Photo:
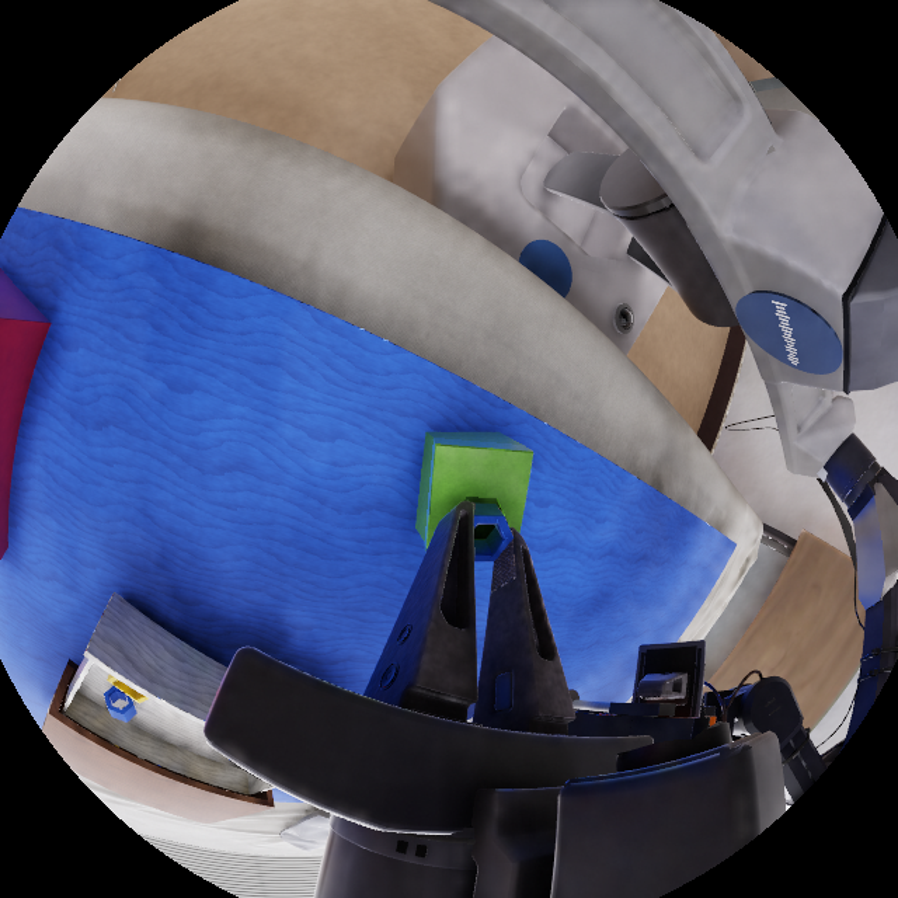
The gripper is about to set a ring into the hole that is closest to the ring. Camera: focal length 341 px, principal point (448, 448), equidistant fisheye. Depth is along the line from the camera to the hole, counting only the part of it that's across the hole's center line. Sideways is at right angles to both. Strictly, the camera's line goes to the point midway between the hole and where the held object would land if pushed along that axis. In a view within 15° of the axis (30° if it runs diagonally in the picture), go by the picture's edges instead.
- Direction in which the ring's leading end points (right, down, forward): [-0.15, -0.24, 0.96]
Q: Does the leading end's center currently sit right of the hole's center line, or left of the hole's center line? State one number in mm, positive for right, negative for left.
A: -0.7
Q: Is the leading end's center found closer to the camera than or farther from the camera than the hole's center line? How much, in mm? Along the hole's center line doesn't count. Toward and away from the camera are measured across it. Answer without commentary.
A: Farther, 0.1 mm
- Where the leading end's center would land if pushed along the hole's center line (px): (477, 523)
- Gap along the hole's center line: 2.1 mm
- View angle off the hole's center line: 27°
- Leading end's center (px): (478, 525)
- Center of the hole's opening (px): (478, 522)
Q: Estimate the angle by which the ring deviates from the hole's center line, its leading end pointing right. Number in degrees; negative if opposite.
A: -3
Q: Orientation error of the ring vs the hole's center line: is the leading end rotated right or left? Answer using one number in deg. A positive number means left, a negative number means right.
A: 3
